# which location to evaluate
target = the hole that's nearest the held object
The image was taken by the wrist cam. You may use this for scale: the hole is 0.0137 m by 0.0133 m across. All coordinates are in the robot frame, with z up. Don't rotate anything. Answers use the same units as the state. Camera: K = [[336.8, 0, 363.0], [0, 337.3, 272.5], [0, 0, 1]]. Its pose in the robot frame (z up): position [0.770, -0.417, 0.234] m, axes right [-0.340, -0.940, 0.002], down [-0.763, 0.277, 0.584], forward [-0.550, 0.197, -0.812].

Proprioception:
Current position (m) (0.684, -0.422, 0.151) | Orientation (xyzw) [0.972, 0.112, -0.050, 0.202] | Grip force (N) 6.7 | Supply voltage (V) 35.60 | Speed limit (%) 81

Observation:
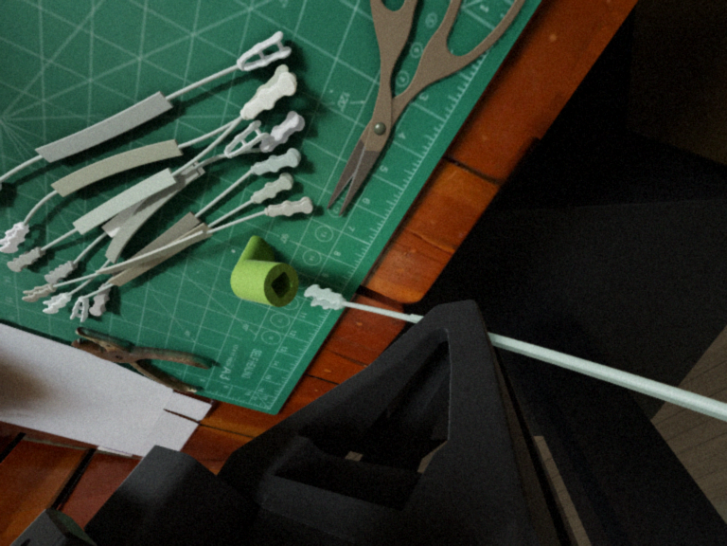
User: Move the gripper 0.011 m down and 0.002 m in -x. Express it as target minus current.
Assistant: (-0.002, 0.000, -0.011)
